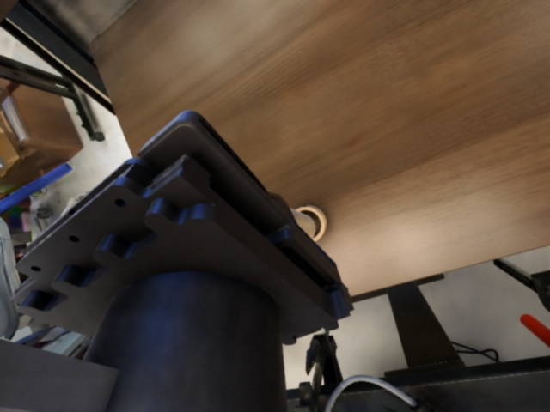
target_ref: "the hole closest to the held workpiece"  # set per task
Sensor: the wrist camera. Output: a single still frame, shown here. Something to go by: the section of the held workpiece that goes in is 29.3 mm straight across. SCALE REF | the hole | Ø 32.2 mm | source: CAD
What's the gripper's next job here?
Tilt the held workpiece's back end 8.4° right and 15.1° down in the image, pivoting on its leading end. Then push it straight in.
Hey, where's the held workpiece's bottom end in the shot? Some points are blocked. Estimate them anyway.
(301, 228)
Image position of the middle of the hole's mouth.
(306, 225)
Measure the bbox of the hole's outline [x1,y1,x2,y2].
[291, 210, 320, 239]
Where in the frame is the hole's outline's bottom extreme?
(305, 240)
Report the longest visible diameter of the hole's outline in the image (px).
30 px
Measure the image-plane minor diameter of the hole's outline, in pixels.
29 px
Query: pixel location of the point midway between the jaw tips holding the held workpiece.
(263, 209)
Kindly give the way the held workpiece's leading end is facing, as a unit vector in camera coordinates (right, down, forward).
[0.44, 0.17, 0.88]
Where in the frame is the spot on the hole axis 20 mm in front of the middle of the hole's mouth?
(302, 228)
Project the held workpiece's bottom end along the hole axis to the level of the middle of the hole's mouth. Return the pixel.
(306, 225)
